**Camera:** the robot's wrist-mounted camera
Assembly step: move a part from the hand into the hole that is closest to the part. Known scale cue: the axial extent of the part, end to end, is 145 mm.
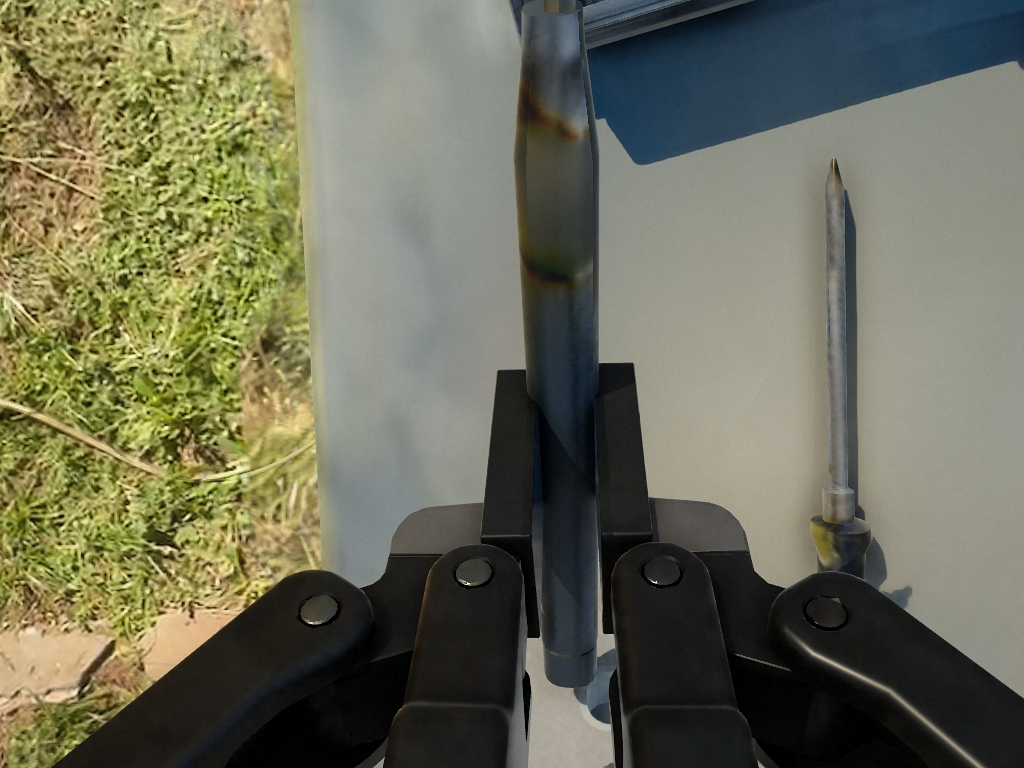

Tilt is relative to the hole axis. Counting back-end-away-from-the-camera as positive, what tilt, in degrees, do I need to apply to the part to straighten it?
-3 degrees
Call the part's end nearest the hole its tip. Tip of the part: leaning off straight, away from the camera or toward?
Toward
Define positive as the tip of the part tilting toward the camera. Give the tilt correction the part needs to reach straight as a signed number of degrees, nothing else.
-3
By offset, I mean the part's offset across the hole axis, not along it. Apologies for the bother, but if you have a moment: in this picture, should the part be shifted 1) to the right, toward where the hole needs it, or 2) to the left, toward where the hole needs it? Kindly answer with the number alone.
1
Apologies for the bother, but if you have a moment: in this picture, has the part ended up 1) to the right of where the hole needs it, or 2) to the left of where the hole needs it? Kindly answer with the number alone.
2
